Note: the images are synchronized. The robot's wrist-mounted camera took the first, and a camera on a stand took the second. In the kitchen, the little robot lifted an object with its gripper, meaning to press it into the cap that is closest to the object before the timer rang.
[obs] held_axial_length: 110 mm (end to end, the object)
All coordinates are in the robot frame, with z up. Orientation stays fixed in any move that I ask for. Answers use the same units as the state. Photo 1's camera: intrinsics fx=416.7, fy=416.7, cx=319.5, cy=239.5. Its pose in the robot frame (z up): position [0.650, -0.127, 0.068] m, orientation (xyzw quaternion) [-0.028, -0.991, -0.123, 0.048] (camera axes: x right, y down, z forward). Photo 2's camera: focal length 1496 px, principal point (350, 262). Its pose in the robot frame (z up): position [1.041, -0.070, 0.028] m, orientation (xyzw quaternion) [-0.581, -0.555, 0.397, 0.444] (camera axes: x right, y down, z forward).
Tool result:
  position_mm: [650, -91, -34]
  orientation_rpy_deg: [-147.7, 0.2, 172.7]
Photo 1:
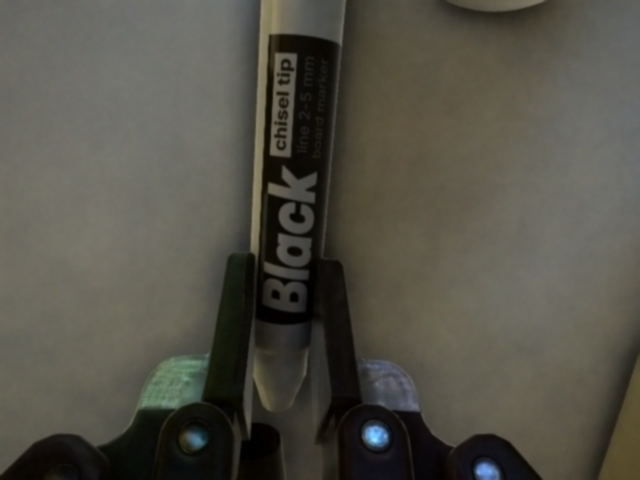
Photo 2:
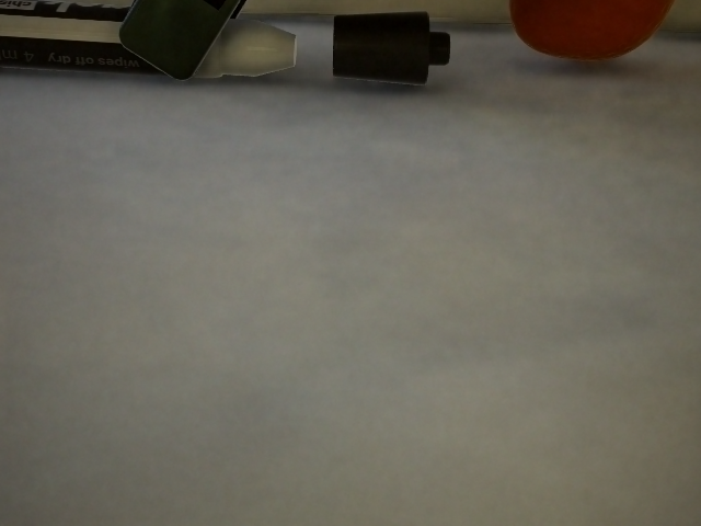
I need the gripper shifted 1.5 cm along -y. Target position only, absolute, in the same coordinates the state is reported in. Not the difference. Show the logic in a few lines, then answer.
Now at [650, -91, -34]
Move by [0, -15, 0]
x: 650 + 0 = 650
y: -91 - 15 = -106
z: -34 + 0 = -34
Answer: [650, -106, -34]
